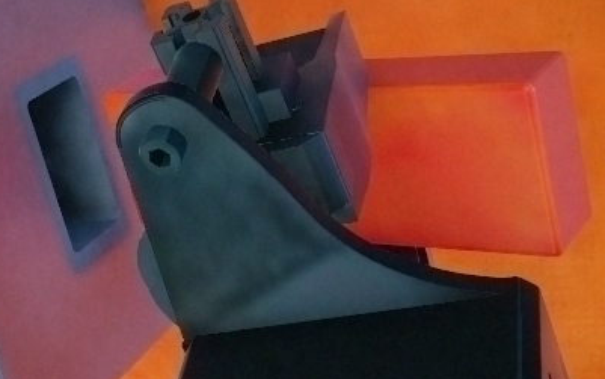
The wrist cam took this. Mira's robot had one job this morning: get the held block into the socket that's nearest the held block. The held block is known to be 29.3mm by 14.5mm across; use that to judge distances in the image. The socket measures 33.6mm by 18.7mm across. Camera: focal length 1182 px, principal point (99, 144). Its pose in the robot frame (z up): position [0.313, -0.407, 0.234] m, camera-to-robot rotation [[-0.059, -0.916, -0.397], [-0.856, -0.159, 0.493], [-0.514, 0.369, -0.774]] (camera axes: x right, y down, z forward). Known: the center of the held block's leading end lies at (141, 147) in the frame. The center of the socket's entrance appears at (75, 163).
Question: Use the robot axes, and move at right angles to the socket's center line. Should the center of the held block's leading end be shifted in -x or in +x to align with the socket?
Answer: -x
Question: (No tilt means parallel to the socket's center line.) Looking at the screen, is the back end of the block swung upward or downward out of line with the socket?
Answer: downward
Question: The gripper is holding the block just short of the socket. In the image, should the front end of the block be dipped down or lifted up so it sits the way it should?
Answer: down
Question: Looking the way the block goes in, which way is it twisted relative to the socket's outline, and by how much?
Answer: Counterclockwise, 3°
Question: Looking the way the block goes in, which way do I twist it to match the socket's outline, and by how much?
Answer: Clockwise, 3°
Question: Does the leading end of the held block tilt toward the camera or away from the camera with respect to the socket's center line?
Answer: Away
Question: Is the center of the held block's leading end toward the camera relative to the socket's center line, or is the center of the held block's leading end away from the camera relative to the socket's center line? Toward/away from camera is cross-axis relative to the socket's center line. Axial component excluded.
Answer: Away
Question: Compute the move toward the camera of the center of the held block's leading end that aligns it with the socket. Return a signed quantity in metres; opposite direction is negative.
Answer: 0.0020
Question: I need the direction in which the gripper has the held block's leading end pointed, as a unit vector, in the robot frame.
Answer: [-0.22, 0.96, -0.16]
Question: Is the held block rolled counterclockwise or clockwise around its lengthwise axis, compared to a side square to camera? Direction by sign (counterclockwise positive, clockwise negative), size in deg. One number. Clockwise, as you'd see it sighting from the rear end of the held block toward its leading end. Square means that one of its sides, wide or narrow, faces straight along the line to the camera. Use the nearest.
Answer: 25
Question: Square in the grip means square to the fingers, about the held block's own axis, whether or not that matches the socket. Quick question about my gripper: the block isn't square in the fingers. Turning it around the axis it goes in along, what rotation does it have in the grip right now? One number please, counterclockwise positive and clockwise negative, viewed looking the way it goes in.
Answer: -13°
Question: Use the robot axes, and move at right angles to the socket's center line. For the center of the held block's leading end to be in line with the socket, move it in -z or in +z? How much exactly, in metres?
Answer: 0.0024 m +z
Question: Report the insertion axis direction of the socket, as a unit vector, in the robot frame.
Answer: [-0.28, 0.96, 0.00]
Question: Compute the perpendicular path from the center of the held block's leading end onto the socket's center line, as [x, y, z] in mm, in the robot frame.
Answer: [-0.9, -0.3, 2.4]
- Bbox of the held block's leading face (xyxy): [99, 67, 180, 227]
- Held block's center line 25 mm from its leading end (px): (241, 149)
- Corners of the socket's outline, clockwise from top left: (25, 103), (75, 74), (120, 218), (74, 255)
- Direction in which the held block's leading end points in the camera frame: [-0.73, -0.01, 0.68]
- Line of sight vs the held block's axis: 49 deg
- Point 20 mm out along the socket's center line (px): (154, 153)
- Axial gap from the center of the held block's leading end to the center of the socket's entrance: 0.0157 m
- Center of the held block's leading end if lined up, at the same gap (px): (136, 156)
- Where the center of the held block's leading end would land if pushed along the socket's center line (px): (79, 155)
